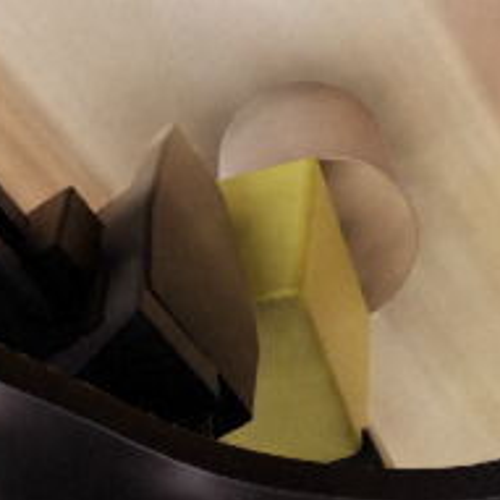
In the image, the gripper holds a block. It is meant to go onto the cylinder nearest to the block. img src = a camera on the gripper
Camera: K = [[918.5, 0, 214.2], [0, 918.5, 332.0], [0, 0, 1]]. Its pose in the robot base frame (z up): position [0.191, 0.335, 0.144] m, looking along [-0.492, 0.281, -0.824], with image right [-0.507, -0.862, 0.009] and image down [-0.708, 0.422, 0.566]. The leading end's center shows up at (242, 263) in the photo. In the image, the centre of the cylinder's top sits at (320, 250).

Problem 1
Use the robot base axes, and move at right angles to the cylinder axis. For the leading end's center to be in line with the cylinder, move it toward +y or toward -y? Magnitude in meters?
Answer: -y, 0.010 m

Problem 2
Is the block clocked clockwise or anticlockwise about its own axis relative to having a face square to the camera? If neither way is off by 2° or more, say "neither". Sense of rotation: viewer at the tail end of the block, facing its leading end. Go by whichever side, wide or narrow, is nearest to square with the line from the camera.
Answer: anticlockwise

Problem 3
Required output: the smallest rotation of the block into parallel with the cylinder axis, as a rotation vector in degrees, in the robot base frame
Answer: [10, 1, 0]

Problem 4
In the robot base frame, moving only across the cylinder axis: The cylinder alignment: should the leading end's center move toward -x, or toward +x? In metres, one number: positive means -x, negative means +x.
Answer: 0.006

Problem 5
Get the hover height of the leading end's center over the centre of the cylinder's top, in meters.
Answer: 0.004 m

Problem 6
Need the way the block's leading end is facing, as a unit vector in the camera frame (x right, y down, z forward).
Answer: [0.14, -0.64, 0.75]

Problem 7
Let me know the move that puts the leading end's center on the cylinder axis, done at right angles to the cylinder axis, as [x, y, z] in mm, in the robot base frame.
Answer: [-5.6, -9.6, 0.0]

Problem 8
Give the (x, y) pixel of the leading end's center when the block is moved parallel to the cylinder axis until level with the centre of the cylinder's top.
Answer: (241, 250)

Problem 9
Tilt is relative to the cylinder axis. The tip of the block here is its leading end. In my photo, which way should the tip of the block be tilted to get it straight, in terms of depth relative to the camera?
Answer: Away from the camera

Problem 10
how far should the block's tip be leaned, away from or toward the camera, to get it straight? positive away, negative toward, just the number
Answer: +4°

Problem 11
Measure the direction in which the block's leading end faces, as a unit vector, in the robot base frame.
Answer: [0.01, -0.18, -0.98]

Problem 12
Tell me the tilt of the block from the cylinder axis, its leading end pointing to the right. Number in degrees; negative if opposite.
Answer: 10

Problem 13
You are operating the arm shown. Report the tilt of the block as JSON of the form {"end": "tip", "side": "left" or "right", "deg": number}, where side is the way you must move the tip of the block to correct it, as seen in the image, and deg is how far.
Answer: {"end": "tip", "side": "left", "deg": 10}

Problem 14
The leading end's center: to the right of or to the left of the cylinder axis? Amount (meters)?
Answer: left, 0.011 m

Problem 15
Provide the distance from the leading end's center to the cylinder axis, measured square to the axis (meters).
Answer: 0.011 m
